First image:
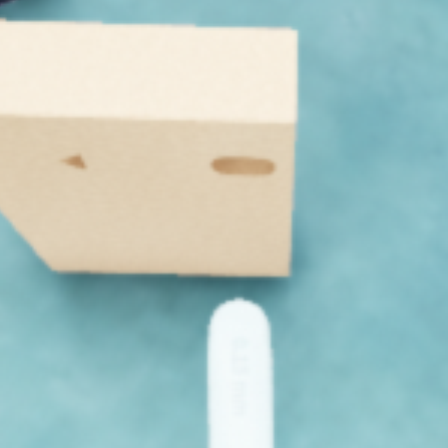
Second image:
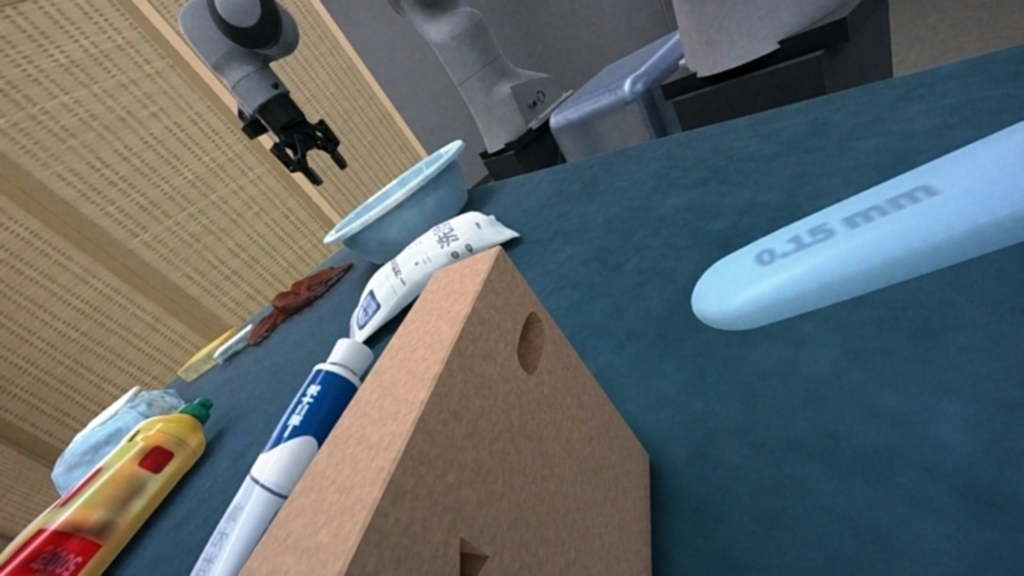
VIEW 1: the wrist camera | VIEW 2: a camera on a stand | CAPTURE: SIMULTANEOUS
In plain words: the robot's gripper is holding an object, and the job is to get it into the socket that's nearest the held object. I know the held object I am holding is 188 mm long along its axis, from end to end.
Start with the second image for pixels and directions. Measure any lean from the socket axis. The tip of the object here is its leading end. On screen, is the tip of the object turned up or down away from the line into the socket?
down
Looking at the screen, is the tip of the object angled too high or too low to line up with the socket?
Too low
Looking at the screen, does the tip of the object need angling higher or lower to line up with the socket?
Higher
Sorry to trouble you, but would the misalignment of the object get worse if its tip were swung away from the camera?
Yes
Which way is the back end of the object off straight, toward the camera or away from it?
Toward the camera, by 6.0°.
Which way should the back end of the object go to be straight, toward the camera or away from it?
Away from the camera, by 6.0°.
